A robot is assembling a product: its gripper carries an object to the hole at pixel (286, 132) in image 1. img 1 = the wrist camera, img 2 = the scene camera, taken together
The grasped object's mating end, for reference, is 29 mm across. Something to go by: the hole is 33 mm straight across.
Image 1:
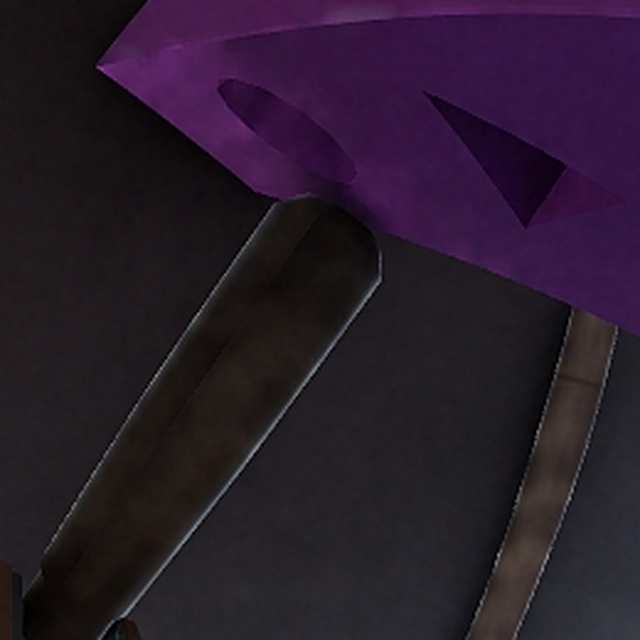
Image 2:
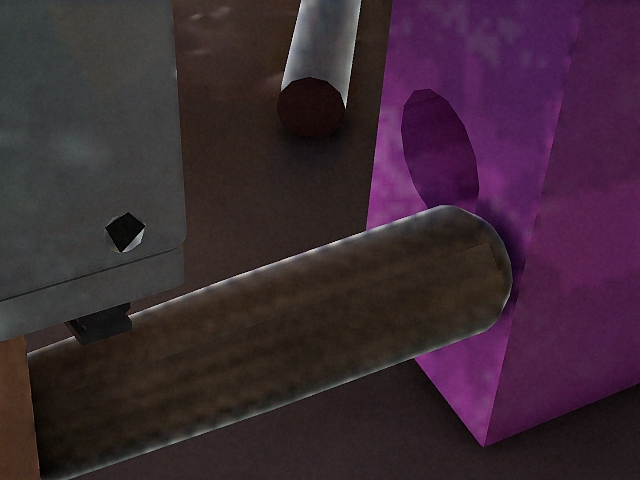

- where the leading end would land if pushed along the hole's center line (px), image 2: (499, 255)
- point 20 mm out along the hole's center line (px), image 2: (362, 181)
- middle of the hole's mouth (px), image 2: (438, 158)
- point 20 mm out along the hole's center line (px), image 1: (227, 211)
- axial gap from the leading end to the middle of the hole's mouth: 3.7 mm
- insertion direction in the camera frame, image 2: [0.88, -0.29, 0.39]
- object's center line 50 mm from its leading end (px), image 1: (213, 401)
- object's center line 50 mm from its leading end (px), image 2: (284, 331)
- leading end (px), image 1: (342, 220)
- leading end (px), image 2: (485, 259)
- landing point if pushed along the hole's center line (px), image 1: (351, 208)
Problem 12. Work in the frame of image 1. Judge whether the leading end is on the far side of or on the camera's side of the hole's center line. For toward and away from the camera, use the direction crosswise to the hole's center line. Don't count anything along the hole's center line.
far side
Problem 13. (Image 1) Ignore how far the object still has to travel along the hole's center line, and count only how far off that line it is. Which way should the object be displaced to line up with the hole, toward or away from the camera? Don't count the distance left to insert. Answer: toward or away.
toward
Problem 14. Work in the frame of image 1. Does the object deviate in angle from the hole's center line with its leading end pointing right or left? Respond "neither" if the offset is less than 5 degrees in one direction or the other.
neither
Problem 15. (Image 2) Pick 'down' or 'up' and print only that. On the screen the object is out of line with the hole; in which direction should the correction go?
up
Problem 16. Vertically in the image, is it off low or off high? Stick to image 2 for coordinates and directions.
Low
